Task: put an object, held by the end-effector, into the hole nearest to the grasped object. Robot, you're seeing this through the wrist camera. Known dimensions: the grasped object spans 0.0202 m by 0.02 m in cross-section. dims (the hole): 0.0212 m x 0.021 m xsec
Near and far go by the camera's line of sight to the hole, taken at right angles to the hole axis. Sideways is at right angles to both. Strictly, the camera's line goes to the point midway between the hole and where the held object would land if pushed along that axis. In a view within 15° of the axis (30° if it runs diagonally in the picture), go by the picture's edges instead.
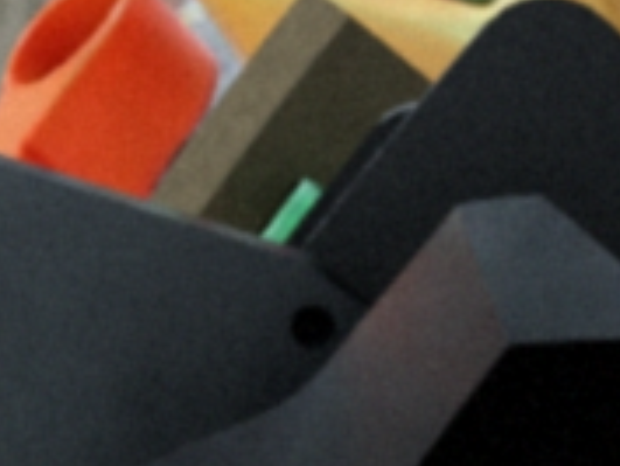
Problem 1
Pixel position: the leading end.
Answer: (301, 223)
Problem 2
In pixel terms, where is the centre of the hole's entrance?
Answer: (297, 232)
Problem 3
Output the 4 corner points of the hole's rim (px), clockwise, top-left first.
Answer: (294, 180), (352, 212), (300, 279), (239, 254)
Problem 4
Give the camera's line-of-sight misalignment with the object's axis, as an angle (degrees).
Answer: 59°
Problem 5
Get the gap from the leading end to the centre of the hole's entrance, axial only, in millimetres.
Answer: 8.0 mm
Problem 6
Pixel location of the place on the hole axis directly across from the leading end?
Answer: (313, 251)
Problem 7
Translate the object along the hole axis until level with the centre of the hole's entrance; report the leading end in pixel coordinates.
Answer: (285, 204)
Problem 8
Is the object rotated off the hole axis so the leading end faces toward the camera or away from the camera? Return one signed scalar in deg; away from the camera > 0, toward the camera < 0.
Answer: -14
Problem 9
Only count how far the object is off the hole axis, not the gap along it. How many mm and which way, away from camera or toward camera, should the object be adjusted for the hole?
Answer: 9.5 mm away from the camera.
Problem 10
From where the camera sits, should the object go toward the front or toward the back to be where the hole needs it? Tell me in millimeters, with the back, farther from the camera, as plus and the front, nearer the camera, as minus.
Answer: +9.5 mm
